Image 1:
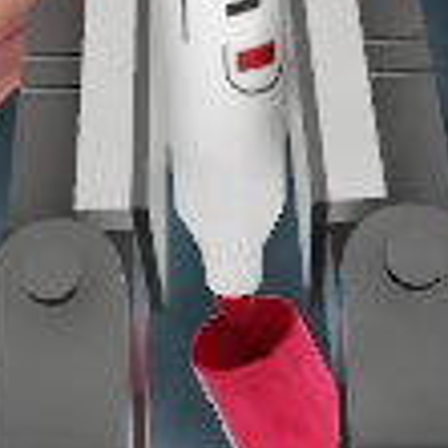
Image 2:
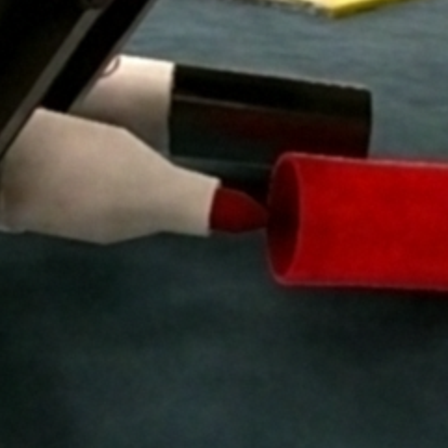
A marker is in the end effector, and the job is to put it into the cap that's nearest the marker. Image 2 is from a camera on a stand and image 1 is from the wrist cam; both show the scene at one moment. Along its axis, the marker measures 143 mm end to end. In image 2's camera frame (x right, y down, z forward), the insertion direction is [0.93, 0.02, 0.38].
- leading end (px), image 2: (267,219)
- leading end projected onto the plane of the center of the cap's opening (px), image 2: (282,220)
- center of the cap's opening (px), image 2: (282,218)
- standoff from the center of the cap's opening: 2 mm
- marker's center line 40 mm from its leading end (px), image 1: (221,21)
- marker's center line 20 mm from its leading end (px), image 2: (86,181)
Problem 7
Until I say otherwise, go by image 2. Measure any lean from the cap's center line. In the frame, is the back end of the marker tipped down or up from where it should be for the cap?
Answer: up
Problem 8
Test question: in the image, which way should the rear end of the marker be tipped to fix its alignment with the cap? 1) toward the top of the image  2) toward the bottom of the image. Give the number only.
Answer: 2
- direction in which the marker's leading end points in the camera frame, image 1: [0.06, 0.92, 0.38]
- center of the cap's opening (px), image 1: (242,333)
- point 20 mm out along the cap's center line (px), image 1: (177,202)
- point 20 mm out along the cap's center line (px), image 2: (91,207)
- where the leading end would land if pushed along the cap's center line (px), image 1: (241,333)
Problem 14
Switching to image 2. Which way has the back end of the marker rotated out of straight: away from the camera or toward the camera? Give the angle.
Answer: Away from the camera, 19°
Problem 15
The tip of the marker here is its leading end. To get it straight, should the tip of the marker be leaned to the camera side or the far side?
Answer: Lean it 19° to the far side.
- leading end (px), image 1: (235,322)
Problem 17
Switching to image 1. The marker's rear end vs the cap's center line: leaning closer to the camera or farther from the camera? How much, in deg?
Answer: closer, 6°
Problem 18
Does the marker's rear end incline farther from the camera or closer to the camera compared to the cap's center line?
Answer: closer
